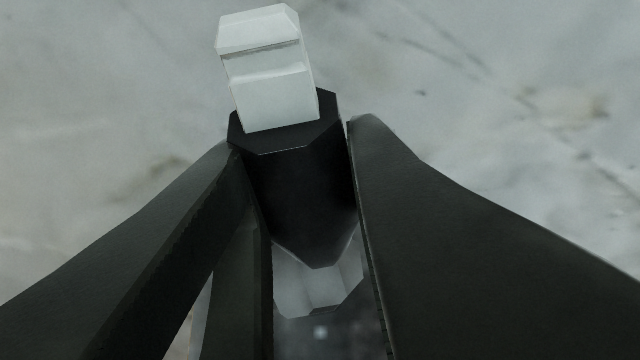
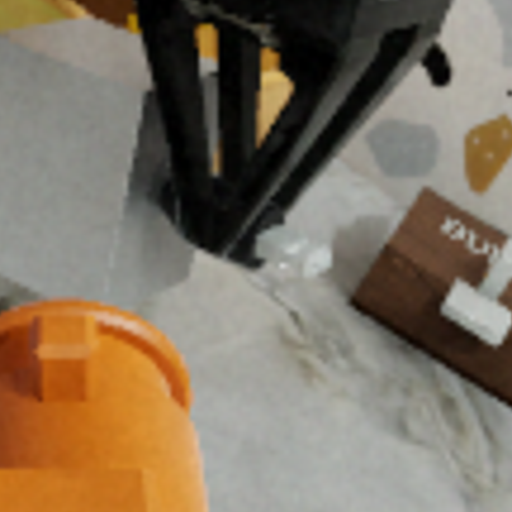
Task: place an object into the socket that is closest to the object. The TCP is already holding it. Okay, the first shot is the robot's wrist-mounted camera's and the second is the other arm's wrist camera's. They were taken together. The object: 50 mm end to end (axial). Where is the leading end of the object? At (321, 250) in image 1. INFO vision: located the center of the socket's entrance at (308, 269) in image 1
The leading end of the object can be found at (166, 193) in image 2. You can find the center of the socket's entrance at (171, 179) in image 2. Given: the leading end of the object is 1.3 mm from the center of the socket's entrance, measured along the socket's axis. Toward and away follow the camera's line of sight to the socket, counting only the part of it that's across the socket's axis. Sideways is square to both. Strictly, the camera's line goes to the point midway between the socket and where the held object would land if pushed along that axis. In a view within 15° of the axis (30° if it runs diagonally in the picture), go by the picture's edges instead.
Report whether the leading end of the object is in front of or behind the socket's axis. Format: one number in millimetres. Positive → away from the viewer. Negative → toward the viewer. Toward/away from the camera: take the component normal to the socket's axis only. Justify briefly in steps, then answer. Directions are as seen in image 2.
Image 2: leading end at (166, 193), socket at (171, 179)
Image 1: leading end at (321, 250), socket at (308, 269)
Let g be the gap along the axis, d the offset away from image 2's camera, and s the offset downward in image 2
s ≈ 3.9 mm
In image 2 it looks 0.4 mm out along the axis: 0.89 g + 0.46 d = 0.4
In image 1 it looks 3.7 mm across the axis (right is positive): -0.81 d + 0.59 s = 3.7
Solving: g = 1.3 mm, d = -1.7 mm
=> -1.7
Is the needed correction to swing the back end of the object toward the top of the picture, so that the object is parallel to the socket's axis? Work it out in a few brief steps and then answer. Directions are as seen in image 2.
Leading end at (166, 193)
50 mm back along its center line: (323, 265)
If it were straight, that would be at (326, 257)
The difference has a component of 8.7 px toward the bottom of the picture
At about 3.91 px/mm, that's 8.7 / 3.91 = 2.2 mm
Its back end leans asin(2.2 / 50) = 3° that way, so its leading end points toward the top of the picture
=> Yes
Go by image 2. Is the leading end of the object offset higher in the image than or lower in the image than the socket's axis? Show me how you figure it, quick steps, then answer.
Leading end at (166, 193), socket at (171, 179)
Gap along the axis ≈ 1.3 mm
Pushed straight in, it lands at (162, 191)
Its miss has a component of 14.1 px toward the bottom of the picture
Scale that way ≈ 3.66 px/mm
Offset = 14.1 / 3.66 = 3.9 mm
=> Lower
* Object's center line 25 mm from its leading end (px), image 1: (292, 151)
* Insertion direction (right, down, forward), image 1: [0.20, 0.71, 0.68]
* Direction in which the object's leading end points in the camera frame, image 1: [0.20, 0.74, 0.65]
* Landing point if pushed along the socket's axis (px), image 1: (323, 254)
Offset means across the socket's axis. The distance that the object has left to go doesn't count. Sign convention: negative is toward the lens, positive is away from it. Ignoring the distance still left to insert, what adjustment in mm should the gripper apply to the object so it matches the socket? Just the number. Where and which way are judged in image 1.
-2.2
